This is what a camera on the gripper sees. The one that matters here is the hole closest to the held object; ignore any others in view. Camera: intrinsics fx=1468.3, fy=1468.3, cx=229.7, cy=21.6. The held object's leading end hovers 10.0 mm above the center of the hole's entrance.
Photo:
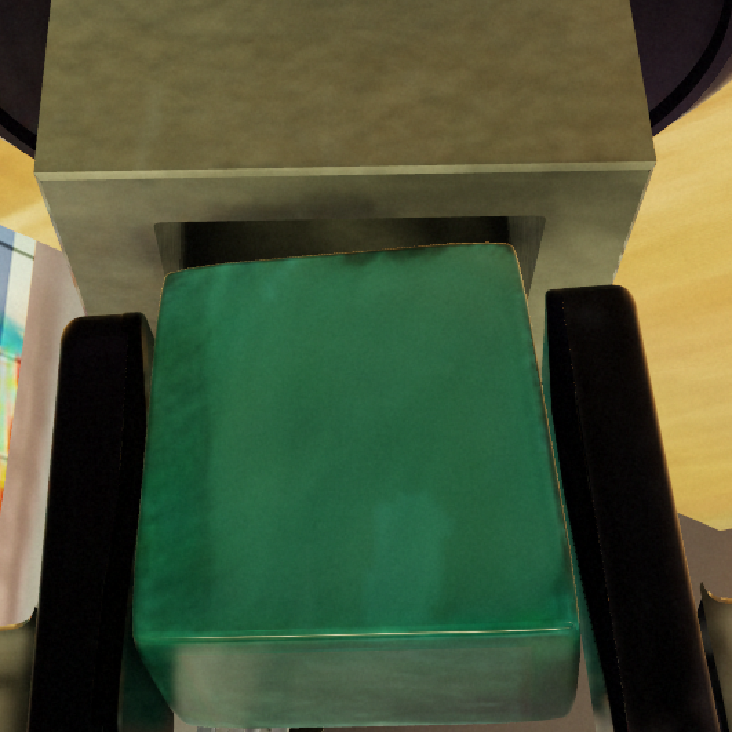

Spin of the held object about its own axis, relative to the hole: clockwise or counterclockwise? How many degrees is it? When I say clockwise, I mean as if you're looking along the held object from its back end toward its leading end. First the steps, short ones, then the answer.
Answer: Across its leading end, its midline runs from (181,326) to (526,306)
Matched to the hole, that would run from (179,318) to (525,314)
So it's rolled about 6° counterclockwise
=> 6° counterclockwise
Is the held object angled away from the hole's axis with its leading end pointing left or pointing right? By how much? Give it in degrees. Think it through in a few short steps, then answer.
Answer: Leading end at (351,316)
30 mm back along its center line: (362,641)
If it were straight, that would be at (362,652)
The difference has a component of 0.2 px right
At about 12.12 px/mm, that's 0.2 / 12.12 = 0.0 mm
Its back end leans asin(0.0 / 30) = 0° that way
=> 0°
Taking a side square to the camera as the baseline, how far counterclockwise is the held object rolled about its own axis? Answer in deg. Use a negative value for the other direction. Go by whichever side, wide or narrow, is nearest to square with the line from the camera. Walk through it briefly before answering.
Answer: Across its leading end, its midline runs from (181,326) to (526,306)
Square to the camera, that would run from (179,319) to (525,313)
So it's rolled about 5° counterclockwise
=> 5
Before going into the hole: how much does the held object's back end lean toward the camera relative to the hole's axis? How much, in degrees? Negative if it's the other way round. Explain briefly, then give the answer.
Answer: If it were straight, the held object would be seen about 67° from end-on
It's seen about 60° from end-on
Its back end leans 67 - 60 = 7° toward the camera, so its leading end points away from the camera
=> 7
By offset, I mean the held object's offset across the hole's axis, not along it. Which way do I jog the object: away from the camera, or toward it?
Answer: away
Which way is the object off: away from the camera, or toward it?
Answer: toward
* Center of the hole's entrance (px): (347,284)
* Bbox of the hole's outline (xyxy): [150, 215, 549, 341]
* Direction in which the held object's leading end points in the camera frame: [0.02, -0.76, 0.65]
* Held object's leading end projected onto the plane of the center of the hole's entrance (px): (347,222)
